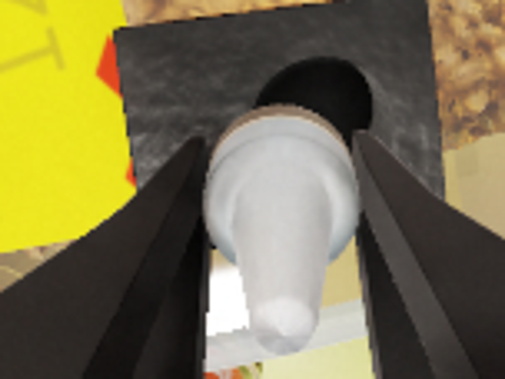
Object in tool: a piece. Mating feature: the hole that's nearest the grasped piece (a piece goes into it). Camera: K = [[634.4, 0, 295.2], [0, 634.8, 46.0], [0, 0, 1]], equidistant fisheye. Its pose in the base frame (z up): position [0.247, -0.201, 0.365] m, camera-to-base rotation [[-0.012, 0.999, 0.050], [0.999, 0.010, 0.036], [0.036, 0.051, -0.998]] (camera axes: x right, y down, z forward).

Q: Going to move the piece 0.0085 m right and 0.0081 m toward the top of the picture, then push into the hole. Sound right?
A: No. Swing the piece's tail end 4 degrees toward the top of the picture, pivoting on its leading end. Then make that move, and slide it straight in.
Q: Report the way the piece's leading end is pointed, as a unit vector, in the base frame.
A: [-0.07, 0.00, -1.00]
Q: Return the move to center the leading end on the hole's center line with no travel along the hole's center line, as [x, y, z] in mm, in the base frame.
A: [-8.3, 8.4, 0.0]
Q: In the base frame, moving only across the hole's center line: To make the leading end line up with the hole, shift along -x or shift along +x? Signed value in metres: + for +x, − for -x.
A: -0.0083
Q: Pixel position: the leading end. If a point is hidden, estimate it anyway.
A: [280, 172]
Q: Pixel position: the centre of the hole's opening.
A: [322, 129]
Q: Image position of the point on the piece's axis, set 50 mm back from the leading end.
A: [285, 298]
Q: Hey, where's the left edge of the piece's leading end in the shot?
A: [210, 172]
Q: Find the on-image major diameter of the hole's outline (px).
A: 145 px
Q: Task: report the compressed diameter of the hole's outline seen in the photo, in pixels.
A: 140 px
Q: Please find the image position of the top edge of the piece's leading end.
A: [280, 103]
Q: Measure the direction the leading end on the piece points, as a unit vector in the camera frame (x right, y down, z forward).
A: [-0.03, -0.12, 0.99]
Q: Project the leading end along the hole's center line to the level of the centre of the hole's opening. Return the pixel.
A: [280, 168]
